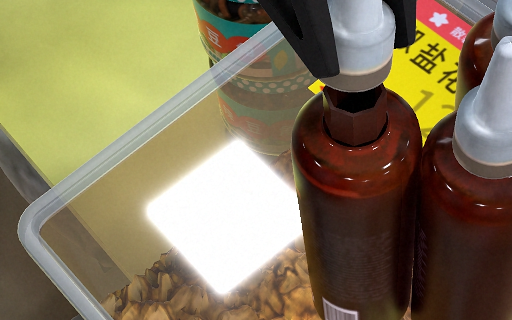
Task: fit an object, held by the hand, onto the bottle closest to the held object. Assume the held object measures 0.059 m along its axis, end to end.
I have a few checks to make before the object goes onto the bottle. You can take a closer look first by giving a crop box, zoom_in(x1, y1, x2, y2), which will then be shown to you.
zoom_in(260, 0, 450, 190)
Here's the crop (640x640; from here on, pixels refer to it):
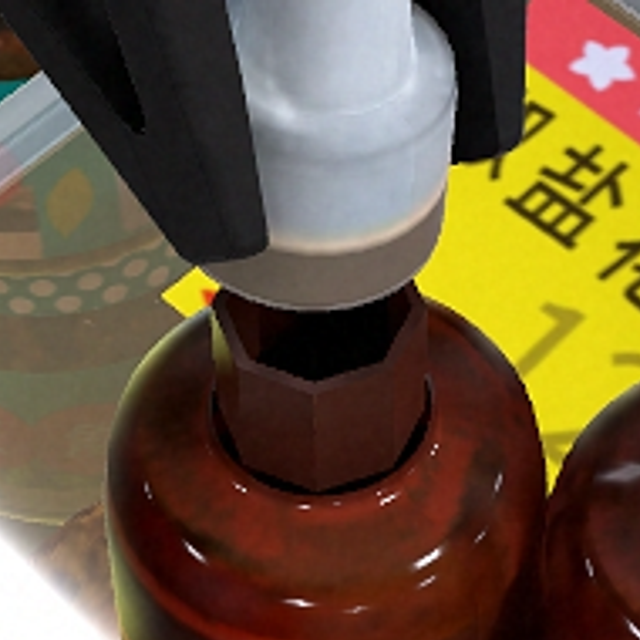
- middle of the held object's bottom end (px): (305, 214)
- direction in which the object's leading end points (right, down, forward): [0.01, 0.63, 0.77]
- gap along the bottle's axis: 11.0 mm
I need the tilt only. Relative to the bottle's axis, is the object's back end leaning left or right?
right
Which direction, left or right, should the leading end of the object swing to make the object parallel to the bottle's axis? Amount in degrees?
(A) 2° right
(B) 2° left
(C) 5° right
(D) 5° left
C
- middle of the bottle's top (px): (317, 305)
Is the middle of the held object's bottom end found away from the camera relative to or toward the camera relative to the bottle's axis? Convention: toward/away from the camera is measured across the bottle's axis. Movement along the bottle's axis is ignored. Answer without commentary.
away
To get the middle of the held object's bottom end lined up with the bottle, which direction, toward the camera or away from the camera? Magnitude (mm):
toward, 3.4 mm
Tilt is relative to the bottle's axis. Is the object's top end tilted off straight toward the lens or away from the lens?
Away from the lens, 7 degrees.
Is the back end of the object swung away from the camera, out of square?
Yes
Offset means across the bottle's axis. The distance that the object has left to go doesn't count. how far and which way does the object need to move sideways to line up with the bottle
0.9 mm right
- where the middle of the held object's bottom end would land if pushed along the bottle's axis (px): (307, 279)
